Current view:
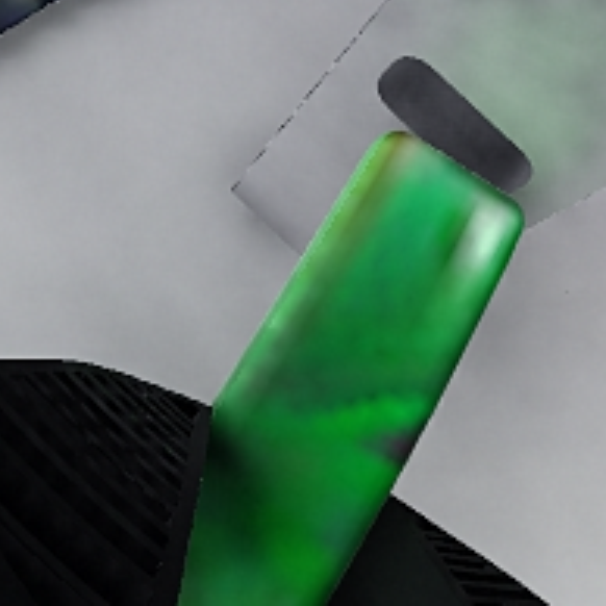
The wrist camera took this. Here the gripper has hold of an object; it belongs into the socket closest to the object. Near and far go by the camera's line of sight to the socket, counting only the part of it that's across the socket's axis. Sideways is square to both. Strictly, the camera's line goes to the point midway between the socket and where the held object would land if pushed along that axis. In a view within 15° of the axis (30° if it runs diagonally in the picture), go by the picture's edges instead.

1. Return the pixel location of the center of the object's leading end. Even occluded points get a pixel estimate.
(455, 171)

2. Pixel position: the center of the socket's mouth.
(453, 130)

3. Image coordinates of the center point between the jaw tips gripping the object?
(241, 537)

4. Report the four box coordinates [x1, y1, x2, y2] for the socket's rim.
[377, 56, 531, 196]

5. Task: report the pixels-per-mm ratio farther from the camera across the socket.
4.8

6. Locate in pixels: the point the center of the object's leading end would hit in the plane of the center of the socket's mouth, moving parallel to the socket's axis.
(463, 160)

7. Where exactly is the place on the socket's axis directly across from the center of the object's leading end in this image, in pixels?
(445, 140)

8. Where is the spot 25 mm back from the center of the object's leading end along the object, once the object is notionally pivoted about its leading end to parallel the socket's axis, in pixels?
(354, 309)

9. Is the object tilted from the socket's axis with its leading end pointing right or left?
Left

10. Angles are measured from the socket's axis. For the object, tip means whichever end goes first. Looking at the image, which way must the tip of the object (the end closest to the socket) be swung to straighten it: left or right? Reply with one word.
right

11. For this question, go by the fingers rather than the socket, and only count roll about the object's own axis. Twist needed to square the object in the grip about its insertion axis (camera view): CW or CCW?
CW

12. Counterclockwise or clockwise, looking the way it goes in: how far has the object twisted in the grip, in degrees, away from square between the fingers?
counterclockwise, 7 degrees

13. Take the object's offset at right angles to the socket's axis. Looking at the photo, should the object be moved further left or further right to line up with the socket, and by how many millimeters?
Further left, 3.5 mm

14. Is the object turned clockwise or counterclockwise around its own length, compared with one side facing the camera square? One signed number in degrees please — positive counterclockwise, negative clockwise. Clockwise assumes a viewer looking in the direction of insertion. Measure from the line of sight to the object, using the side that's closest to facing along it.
-9

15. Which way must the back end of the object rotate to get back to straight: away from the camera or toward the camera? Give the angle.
Toward the camera, 14°

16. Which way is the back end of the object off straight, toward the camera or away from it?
Away from the camera, by 14°.

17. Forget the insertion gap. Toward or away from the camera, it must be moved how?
Toward the camera

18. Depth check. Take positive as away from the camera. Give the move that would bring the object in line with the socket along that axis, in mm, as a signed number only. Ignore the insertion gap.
-4.0

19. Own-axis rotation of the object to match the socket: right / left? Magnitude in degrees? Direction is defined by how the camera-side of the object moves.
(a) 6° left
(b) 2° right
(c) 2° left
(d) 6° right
d

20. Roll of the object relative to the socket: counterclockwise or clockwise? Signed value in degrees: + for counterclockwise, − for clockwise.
6
